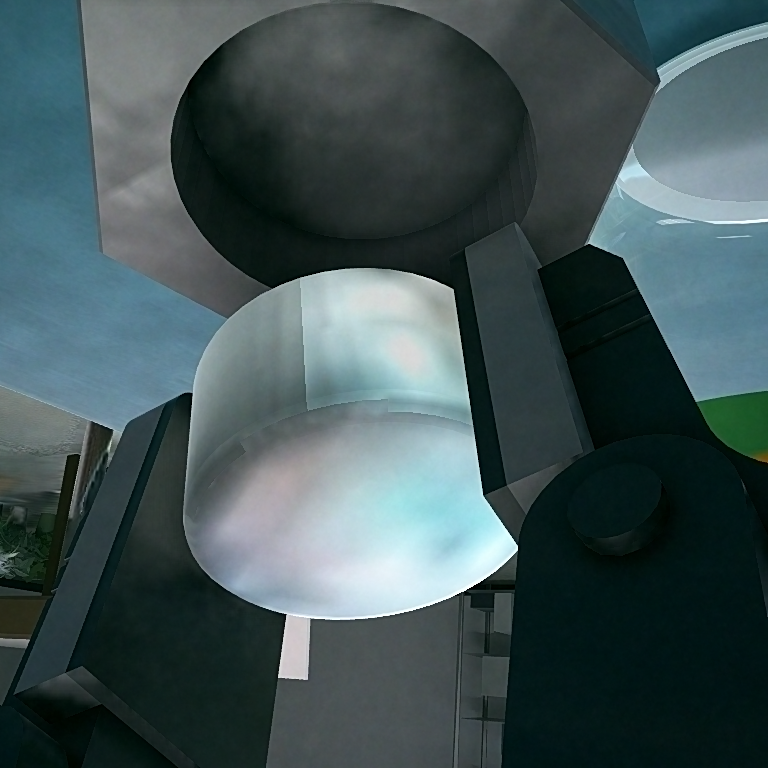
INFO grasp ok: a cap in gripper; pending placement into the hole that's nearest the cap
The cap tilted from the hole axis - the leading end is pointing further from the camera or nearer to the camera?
further

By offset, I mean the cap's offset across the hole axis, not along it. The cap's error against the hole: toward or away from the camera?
Away

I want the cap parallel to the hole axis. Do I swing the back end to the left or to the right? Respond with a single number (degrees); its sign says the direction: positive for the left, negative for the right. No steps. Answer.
7
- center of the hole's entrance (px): [355, 177]
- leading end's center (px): [352, 383]
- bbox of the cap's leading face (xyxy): [194, 260, 504, 481]
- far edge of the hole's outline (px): [350, 306]
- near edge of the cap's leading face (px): [355, 260]
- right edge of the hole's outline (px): [537, 185]
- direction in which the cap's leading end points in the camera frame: [-0.12, -0.71, 0.70]
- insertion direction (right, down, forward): [0.00, -0.77, 0.64]
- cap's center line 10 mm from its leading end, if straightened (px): [349, 463]
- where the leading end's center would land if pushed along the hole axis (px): [355, 295]
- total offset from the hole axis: 16 mm
